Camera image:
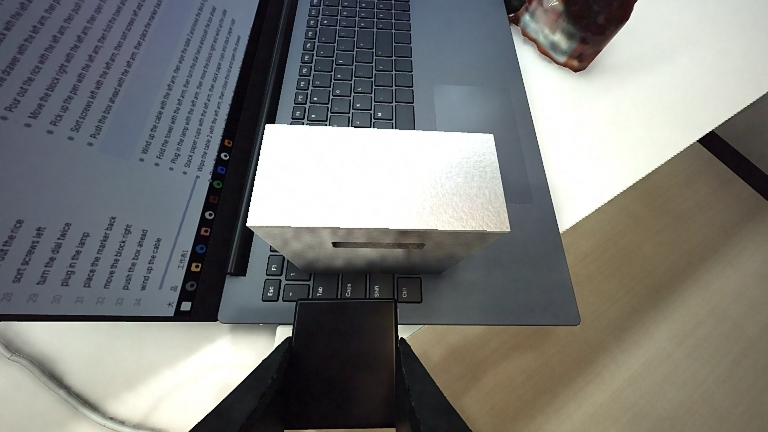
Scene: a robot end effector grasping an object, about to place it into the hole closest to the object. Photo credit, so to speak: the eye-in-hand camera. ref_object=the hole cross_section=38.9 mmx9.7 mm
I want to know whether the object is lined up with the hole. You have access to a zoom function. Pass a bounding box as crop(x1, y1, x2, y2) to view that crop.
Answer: crop(240, 162, 510, 432)
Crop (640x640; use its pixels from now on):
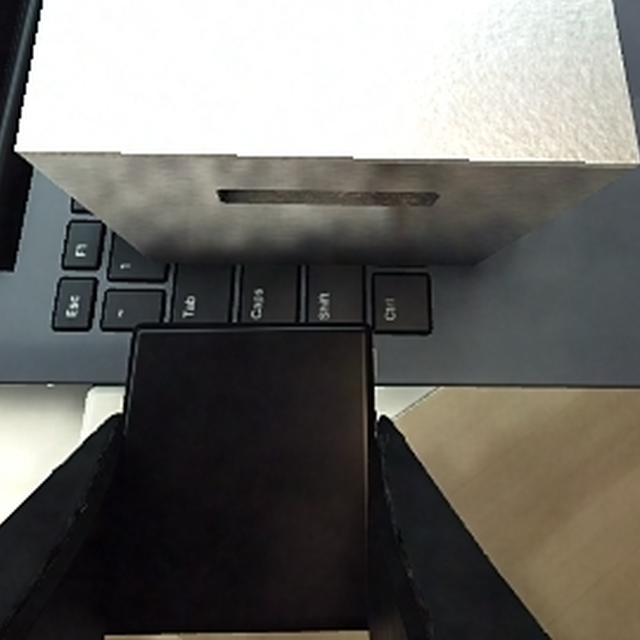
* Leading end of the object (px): x=255, y=324
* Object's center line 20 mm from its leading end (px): x=249, y=462
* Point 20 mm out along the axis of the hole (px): x=328, y=315
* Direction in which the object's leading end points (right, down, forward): [-0.01, -0.91, 0.41]
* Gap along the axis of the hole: 21.6 mm
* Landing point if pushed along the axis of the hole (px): x=261, y=196
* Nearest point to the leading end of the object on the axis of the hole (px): x=328, y=325

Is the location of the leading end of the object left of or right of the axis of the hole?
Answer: Left

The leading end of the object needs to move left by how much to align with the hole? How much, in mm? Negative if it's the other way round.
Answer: -11.9

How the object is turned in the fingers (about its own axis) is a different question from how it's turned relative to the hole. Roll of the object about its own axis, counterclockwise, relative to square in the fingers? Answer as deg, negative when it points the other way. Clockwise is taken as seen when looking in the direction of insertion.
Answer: 1

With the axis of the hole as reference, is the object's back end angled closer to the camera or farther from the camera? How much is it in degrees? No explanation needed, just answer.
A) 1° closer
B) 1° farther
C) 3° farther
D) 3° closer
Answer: D
